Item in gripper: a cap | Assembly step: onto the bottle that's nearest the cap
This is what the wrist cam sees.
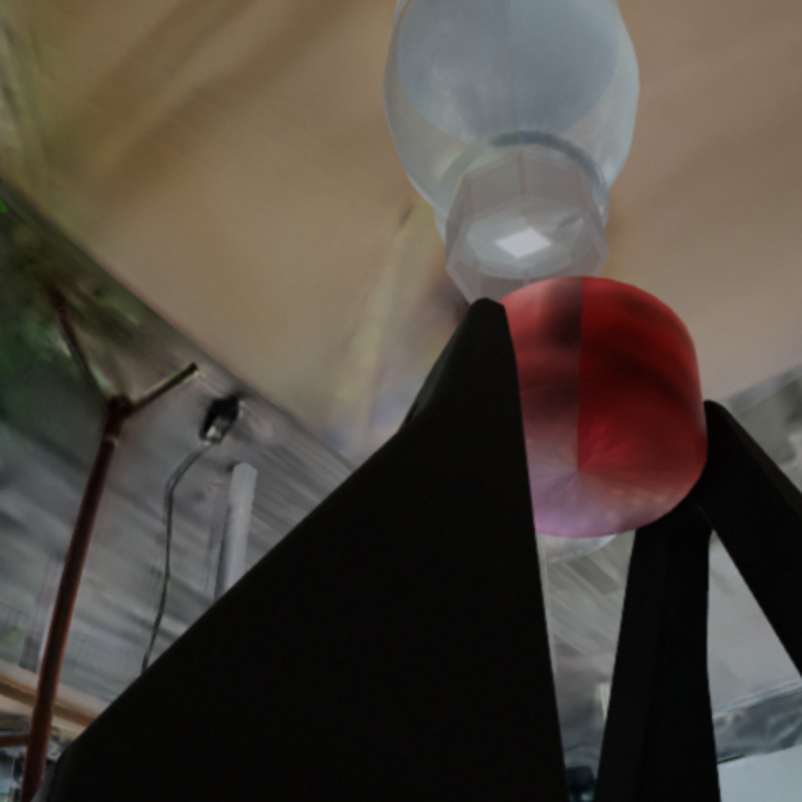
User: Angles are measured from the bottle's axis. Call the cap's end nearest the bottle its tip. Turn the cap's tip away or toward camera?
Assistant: toward
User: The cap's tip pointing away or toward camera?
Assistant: away
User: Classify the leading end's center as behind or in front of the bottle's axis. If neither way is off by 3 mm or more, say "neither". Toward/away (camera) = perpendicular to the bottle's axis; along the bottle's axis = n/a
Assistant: neither
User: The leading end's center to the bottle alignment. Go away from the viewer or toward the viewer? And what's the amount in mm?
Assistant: away, 2 mm
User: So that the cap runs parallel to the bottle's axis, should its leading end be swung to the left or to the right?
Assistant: left
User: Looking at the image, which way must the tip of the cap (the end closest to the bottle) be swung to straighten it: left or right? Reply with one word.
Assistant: left
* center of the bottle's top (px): (527, 262)
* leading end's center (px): (581, 372)
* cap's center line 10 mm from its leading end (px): (579, 427)
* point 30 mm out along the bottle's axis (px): (542, 401)
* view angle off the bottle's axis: 39.2°
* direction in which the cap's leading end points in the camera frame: [0.02, -0.67, 0.74]
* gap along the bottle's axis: 27 mm
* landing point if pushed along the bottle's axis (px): (560, 250)
